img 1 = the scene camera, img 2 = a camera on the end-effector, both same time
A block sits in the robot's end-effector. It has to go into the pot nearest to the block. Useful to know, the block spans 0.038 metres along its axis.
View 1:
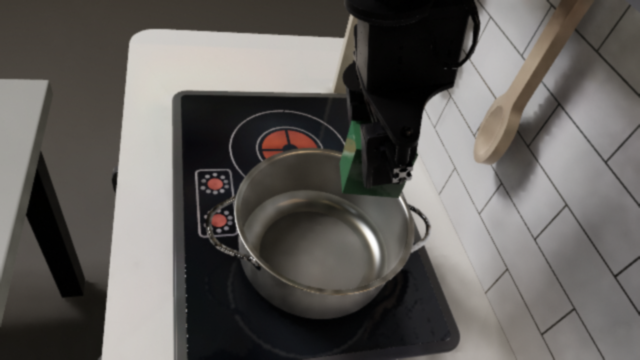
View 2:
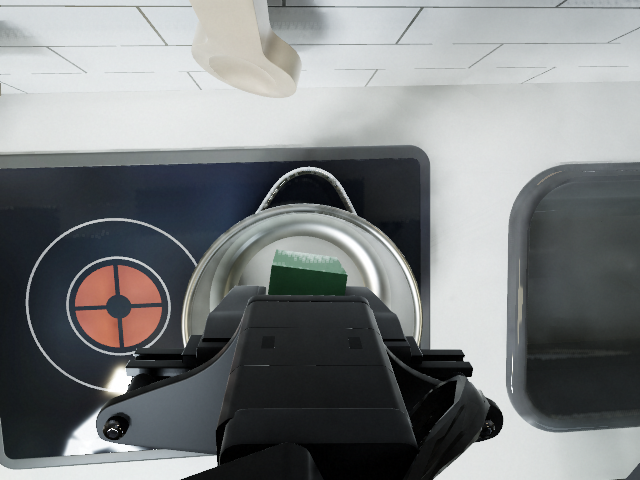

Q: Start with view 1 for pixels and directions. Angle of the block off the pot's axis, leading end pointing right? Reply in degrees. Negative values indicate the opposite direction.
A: 1.1

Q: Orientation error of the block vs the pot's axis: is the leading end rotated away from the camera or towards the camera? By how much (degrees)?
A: Towards, 0.5 deg

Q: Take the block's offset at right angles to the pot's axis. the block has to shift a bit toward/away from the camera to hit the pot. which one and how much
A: toward, 12.5 mm

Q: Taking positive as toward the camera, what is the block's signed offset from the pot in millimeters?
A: -12.5 mm

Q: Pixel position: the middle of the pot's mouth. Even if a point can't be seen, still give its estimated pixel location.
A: (326, 212)

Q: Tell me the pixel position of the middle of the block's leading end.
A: (368, 180)

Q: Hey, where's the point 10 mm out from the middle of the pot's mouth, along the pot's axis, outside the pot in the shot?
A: (329, 202)

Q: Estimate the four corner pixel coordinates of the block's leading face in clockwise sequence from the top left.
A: (339, 163), (393, 168), (398, 198), (342, 193)

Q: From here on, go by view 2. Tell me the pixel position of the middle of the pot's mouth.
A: (304, 325)

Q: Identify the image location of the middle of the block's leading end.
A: (301, 294)

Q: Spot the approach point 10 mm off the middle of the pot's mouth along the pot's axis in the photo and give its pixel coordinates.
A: (305, 331)

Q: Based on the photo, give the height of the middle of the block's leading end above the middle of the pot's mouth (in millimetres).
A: 28.7 mm

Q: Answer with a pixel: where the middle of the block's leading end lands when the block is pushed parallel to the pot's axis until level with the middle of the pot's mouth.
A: (299, 281)

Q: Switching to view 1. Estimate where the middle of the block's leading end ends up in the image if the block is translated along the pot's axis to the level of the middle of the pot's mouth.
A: (357, 208)

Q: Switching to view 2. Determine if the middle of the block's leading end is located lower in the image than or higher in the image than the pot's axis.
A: Higher

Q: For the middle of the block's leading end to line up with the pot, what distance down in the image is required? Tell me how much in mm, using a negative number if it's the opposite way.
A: 22.5
